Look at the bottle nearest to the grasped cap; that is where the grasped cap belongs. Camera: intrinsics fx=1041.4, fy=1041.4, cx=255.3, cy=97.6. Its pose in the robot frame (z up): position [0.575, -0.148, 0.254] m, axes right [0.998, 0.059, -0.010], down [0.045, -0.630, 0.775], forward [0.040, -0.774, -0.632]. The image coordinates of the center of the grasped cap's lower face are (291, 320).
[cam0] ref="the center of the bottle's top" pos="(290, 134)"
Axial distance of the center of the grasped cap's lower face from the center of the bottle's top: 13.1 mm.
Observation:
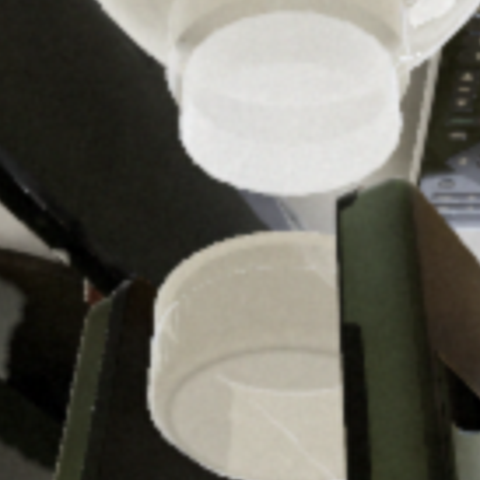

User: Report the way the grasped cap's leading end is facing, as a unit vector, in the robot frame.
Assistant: [0.04, -0.16, -0.99]

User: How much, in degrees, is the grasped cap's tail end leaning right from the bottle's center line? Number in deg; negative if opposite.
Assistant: -1.3

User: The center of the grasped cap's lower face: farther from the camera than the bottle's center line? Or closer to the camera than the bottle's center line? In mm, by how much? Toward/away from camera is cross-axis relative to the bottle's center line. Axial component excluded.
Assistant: Farther, 14.2 mm

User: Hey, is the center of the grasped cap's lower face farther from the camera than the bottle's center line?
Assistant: Yes

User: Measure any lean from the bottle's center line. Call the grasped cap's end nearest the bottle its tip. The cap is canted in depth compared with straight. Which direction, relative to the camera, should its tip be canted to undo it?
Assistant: Toward the camera

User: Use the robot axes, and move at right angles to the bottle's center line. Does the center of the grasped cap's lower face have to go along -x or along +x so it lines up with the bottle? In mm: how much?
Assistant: -x, 1.2 mm

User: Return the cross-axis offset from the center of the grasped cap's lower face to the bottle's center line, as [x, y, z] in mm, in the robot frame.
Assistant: [-1.2, 14.1, 0.0]

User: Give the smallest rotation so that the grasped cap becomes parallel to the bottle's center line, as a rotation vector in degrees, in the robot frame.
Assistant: [9, 2, 0]

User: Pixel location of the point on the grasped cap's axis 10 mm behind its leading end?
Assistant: (290, 407)

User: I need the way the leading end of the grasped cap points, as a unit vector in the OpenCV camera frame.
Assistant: [0.04, -0.66, 0.75]

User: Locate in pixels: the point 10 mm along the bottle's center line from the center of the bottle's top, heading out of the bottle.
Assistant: (291, 220)

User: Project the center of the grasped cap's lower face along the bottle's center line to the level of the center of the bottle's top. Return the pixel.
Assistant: (290, 212)
